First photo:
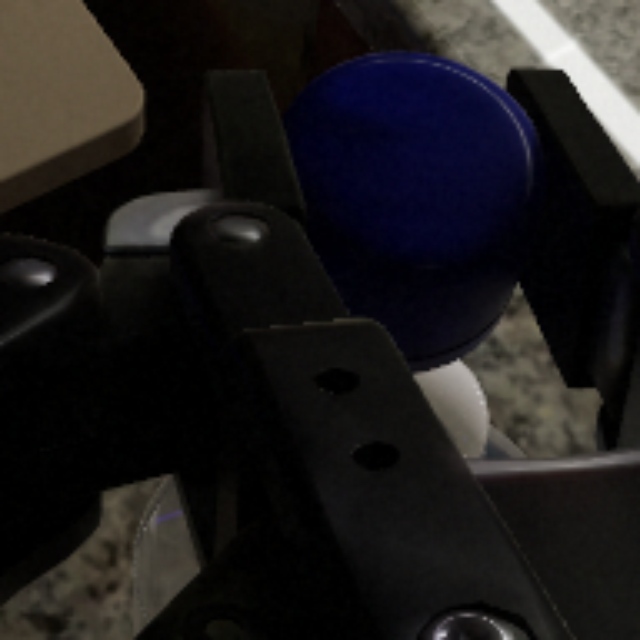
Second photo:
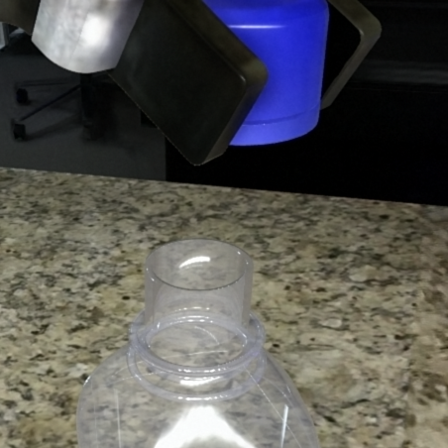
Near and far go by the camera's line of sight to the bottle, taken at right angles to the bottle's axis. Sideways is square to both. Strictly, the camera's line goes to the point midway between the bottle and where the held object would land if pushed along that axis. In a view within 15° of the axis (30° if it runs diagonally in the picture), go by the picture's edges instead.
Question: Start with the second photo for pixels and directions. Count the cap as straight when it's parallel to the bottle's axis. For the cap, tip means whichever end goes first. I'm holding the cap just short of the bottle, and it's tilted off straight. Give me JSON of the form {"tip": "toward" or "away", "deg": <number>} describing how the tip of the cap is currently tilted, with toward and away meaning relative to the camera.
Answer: {"tip": "toward", "deg": 2}
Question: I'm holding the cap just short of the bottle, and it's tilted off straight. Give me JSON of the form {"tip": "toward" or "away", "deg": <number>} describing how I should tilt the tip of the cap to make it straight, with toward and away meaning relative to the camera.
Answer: {"tip": "away", "deg": 2}
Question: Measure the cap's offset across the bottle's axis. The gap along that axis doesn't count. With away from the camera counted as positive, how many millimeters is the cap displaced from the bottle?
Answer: 1.7 mm
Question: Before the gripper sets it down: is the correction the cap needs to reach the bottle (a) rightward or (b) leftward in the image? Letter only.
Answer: b
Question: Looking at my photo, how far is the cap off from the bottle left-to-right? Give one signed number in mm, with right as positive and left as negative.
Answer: +7.7 mm
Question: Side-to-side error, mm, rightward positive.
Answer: 7.7 mm
